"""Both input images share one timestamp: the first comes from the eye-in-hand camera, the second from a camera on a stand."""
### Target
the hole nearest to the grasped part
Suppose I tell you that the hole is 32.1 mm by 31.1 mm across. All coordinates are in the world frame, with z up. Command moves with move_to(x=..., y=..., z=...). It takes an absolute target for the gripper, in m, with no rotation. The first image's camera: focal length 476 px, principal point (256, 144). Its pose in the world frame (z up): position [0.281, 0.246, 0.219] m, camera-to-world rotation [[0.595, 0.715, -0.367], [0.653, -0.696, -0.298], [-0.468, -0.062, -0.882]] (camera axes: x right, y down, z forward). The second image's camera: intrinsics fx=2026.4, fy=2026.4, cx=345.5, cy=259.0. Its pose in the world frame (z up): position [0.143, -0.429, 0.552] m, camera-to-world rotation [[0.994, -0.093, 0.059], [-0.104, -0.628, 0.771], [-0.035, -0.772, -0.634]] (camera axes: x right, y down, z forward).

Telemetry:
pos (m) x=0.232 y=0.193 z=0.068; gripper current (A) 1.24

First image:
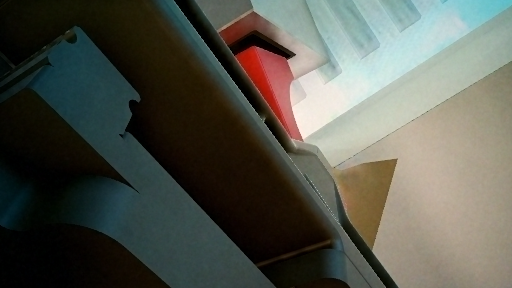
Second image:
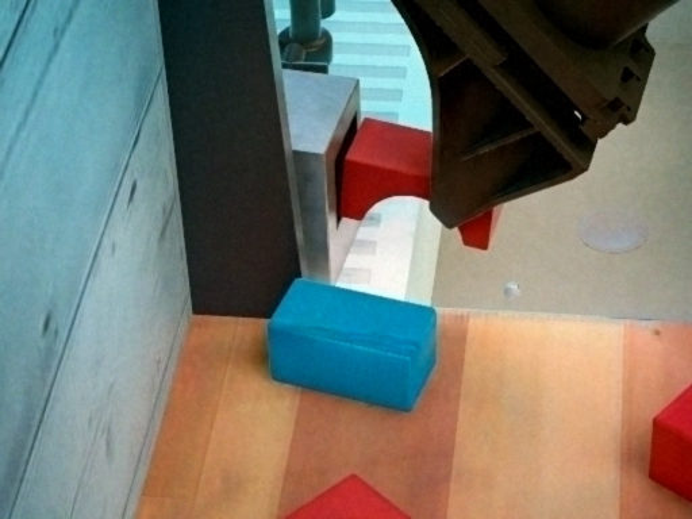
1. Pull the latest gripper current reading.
1.24 A
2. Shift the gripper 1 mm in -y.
move_to(x=0.232, y=0.192, z=0.068)
